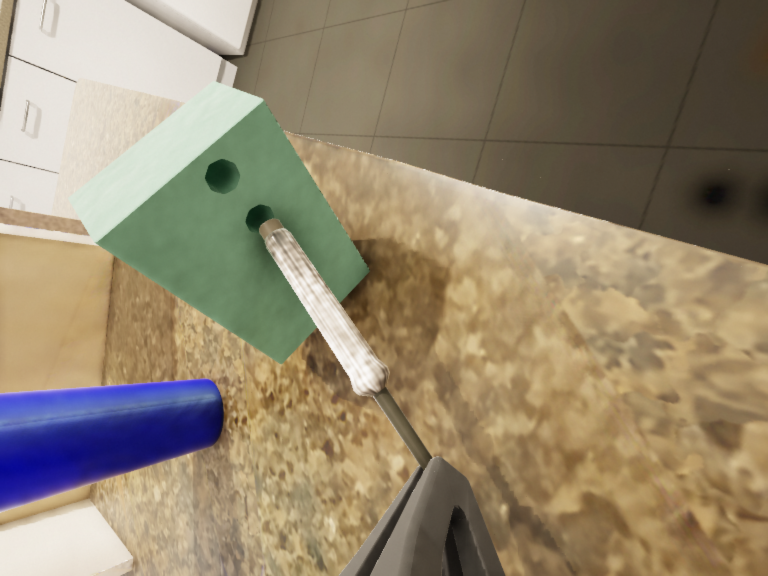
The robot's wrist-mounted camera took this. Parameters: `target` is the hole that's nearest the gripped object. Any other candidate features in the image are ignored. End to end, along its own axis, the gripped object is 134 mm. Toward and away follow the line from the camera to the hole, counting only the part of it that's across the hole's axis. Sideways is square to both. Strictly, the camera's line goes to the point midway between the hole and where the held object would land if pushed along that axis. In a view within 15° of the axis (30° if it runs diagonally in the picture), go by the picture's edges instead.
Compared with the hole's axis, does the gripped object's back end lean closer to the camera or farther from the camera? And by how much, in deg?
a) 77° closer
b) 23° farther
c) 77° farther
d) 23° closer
b

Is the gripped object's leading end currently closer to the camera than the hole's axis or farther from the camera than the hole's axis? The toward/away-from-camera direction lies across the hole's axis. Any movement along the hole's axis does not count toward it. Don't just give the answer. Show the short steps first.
Leading end at x=267, y=224, hole at x=260, y=219
Gap along the axis ≈ 2.9 mm
Pushed straight in, it lands at x=263, y=221
Its miss has a component of 4.2 px farther from the camera
Scale that way ≈ 2.33 px/mm
Offset = 4.2 / 2.33 = 1.8 mm
=> Farther

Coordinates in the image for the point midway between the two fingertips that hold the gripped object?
x=442, y=471

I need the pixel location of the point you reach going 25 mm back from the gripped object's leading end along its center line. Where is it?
x=303, y=277

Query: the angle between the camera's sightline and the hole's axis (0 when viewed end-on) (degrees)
35

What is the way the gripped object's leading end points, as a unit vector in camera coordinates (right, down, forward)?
[-0.57, -0.80, 0.20]
